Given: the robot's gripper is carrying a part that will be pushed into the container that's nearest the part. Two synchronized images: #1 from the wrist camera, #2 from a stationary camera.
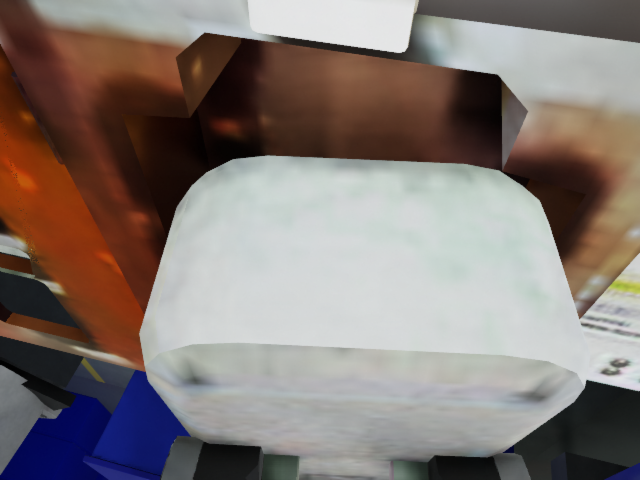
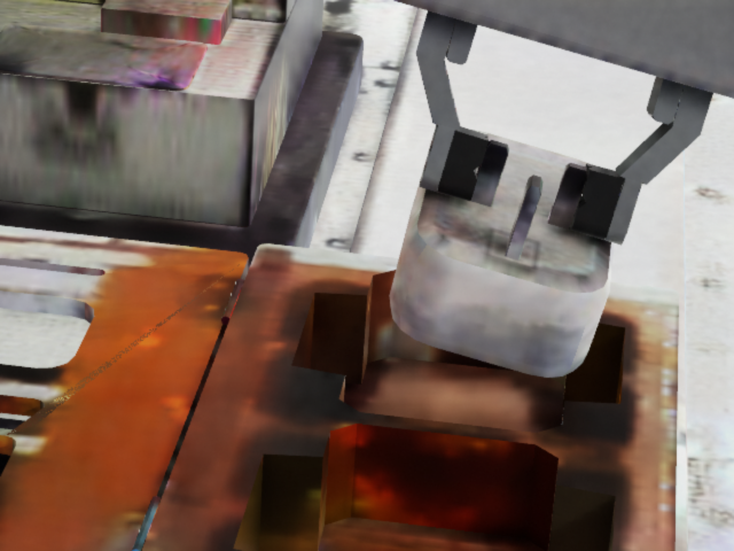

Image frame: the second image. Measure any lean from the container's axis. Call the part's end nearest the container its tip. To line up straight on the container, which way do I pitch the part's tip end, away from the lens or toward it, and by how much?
Toward the lens, 3°
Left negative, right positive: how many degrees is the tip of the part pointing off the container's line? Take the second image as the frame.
-11°
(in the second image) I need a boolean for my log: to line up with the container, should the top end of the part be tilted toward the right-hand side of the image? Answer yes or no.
no
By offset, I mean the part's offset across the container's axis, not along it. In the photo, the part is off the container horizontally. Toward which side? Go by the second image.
The right side
